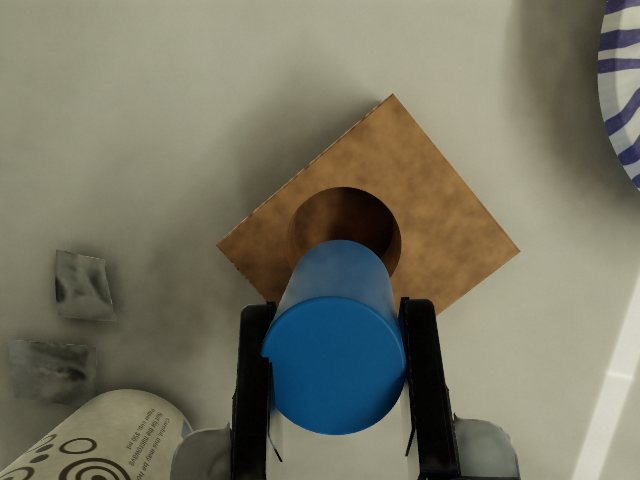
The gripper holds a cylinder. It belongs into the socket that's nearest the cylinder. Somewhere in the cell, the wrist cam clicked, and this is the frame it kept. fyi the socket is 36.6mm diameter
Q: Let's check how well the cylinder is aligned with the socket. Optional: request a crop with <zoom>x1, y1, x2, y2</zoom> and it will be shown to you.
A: <zoom>210, 160, 500, 450</zoom>
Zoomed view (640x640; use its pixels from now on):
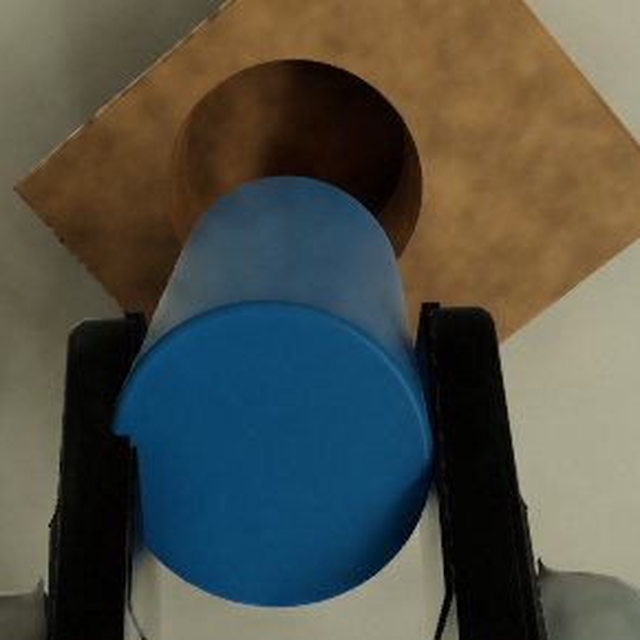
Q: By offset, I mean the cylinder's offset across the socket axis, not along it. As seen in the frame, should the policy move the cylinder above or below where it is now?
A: Above
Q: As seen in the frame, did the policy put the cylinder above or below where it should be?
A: Below
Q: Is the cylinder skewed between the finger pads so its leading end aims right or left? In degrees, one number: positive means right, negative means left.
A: 2
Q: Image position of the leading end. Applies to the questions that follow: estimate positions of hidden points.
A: [288, 283]
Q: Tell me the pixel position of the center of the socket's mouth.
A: [293, 187]
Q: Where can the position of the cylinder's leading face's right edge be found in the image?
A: [400, 284]
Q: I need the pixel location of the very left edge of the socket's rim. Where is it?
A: [165, 186]
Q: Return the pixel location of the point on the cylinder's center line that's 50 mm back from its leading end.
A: [282, 414]
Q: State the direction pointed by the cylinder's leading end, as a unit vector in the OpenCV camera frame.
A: [0.05, -0.18, 0.98]
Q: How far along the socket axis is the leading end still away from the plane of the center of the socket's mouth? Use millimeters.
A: Unclear from nearly end-on: about 0 to 18 mm. A look from the side would settle it.
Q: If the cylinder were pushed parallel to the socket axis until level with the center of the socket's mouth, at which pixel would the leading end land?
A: [289, 266]
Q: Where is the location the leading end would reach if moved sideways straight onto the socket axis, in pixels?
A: [292, 200]
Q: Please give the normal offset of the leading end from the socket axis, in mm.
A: 11.6 mm
